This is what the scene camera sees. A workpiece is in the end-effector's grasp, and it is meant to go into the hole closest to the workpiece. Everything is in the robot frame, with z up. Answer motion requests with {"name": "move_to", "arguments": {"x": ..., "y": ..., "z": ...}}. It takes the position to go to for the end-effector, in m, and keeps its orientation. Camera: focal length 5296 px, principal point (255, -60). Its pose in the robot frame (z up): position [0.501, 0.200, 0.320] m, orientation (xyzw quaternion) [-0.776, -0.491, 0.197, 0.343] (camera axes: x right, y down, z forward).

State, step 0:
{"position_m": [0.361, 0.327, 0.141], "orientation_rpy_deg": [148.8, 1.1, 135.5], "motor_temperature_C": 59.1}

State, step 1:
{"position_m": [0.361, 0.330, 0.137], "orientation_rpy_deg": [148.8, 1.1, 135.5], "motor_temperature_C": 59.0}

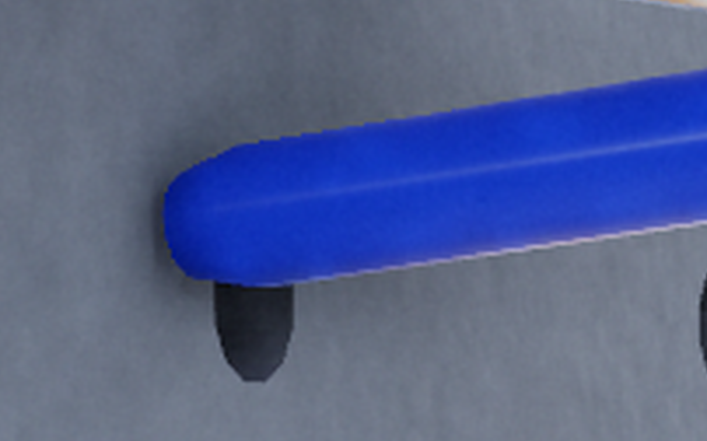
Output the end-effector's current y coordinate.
0.330
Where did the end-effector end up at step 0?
[0.361, 0.327, 0.141]
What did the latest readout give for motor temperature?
59.0 C
